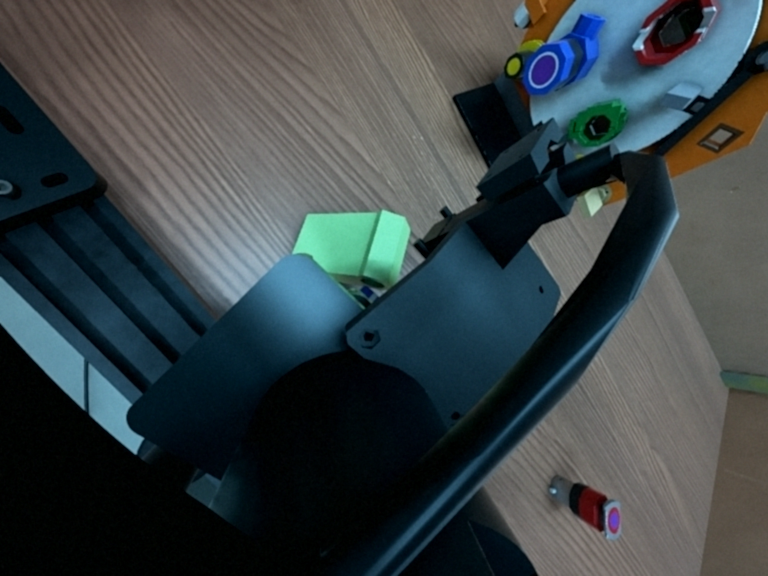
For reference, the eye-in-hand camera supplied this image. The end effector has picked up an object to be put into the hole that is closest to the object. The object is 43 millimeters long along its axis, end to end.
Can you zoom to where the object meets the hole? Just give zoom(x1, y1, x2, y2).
zoom(330, 250, 430, 350)
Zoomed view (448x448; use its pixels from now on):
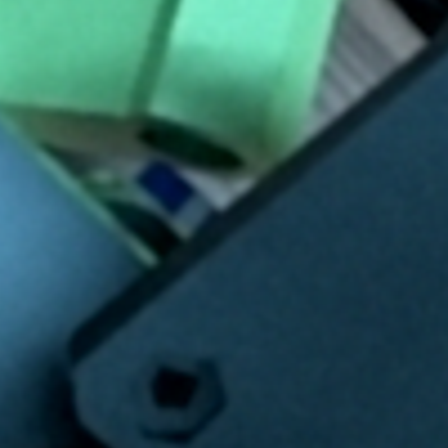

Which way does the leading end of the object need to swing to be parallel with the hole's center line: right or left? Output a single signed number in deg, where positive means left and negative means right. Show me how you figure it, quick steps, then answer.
Leading end at (193, 192)
10 mm back along its center line: (152, 238)
If it were straight, that would be at (176, 251)
The difference has a component of 26.8 px left
At about 6.17 px/mm, that's 26.8 / 6.17 = 4.3 mm
Its rear end leans asin(4.3 / 10) = 25° that way, so its leading end points right
Answer: 25

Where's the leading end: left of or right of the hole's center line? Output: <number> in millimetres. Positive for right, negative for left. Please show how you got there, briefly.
Leading end at (193, 192), hole at (191, 150)
Gap along the axis ≈ 5.4 mm
Pushed straight in, it lands at (202, 162)
Its miss has a component of 13.6 px right
Scale that way ≈ 6.15 px/mm
Offset = 13.6 / 6.15 = 2.2 mm
Answer: 2.2
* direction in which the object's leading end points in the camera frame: [0.65, -0.74, 0.17]
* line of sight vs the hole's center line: 76°
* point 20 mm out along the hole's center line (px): (156, 270)
